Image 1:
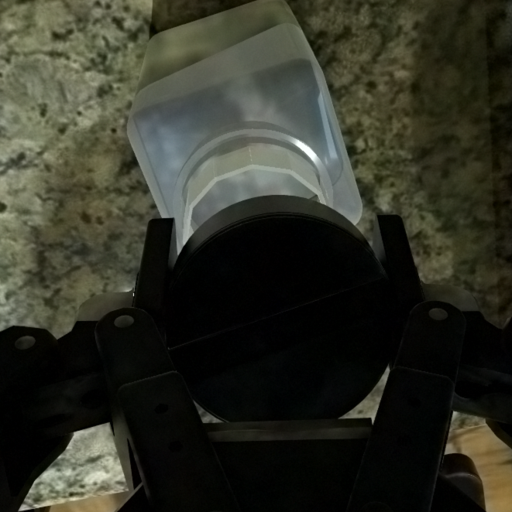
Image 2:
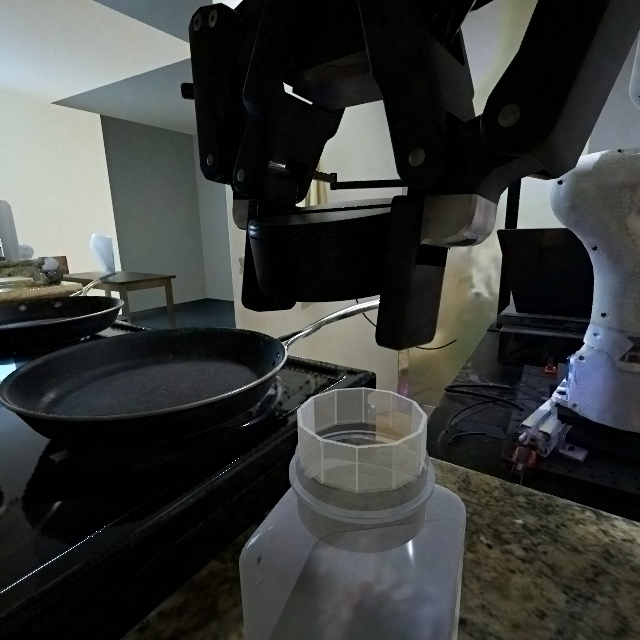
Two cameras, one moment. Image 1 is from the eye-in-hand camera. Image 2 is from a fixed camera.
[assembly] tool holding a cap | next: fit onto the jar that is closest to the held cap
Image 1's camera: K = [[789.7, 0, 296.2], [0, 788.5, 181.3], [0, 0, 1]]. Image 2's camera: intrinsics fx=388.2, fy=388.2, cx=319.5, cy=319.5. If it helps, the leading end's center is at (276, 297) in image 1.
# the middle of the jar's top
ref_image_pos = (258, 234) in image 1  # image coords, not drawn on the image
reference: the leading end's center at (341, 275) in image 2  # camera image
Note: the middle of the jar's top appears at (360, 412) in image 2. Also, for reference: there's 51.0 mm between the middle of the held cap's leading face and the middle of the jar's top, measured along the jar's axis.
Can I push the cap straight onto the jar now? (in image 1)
Not yet. Swing the cap's tail end 10° away from the camera, pivoting on its leading end. Shift the cap 2.2 mm left and 8.5 mm away from the camera. Then push it straight on.
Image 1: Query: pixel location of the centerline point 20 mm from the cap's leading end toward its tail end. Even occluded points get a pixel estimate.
(282, 330)
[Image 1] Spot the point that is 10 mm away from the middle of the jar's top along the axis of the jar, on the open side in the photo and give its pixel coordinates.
(261, 249)
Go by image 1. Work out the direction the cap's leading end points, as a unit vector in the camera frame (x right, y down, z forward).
[-0.09, -0.23, 0.97]
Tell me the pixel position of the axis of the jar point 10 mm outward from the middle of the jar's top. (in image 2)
(360, 387)
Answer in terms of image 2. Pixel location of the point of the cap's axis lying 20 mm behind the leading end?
(335, 211)
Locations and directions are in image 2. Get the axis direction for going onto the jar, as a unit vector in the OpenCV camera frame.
[0.02, 0.97, 0.23]
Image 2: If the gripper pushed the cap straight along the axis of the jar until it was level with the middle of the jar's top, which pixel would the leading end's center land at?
(343, 420)
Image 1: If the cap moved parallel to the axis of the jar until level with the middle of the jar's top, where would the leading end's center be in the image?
(262, 209)
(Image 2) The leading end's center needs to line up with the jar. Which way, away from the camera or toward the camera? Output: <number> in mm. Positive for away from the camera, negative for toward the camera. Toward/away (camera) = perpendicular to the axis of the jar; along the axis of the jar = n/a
+6.1
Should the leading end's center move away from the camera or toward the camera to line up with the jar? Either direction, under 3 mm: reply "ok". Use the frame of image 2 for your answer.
Away
